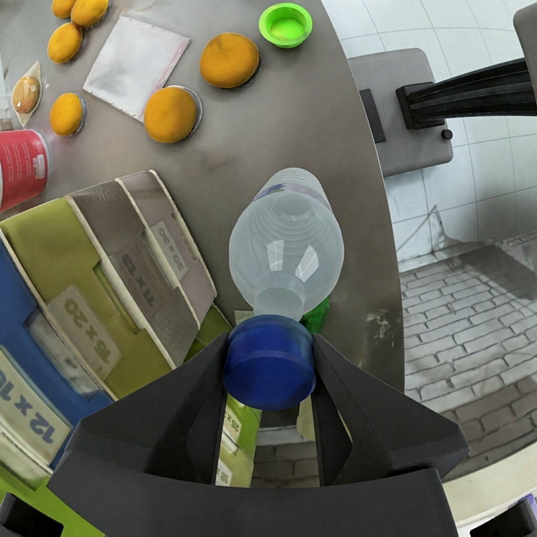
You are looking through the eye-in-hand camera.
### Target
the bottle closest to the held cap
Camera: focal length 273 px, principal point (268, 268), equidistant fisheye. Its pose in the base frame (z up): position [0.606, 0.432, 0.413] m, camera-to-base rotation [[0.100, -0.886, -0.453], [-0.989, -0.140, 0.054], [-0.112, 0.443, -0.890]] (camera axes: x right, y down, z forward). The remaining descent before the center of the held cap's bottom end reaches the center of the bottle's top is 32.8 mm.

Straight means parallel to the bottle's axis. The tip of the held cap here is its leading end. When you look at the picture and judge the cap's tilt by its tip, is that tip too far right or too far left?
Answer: The tip is too far left.
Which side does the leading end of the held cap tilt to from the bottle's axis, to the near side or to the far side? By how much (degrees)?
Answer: 1° to the far side
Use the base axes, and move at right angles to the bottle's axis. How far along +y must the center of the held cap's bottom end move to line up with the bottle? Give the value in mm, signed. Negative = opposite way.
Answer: -1
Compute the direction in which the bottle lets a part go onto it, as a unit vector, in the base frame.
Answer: [0.00, 0.00, -1.00]
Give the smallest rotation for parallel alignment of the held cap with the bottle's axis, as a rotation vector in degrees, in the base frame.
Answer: [-5, -1, 0]
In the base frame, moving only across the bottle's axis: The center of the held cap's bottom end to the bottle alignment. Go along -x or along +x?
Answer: -x
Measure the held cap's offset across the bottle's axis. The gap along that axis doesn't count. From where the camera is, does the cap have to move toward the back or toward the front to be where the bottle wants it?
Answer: back
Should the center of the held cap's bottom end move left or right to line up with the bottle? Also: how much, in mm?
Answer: 1 mm right
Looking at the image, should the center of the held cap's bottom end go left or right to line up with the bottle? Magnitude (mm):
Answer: 1 mm right
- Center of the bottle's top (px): (278, 309)
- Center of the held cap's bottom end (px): (270, 349)
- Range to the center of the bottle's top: 14.0 cm
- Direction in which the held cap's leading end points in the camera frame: [0.03, -0.43, 0.90]
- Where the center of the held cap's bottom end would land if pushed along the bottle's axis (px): (277, 305)
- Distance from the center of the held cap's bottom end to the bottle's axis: 3 mm
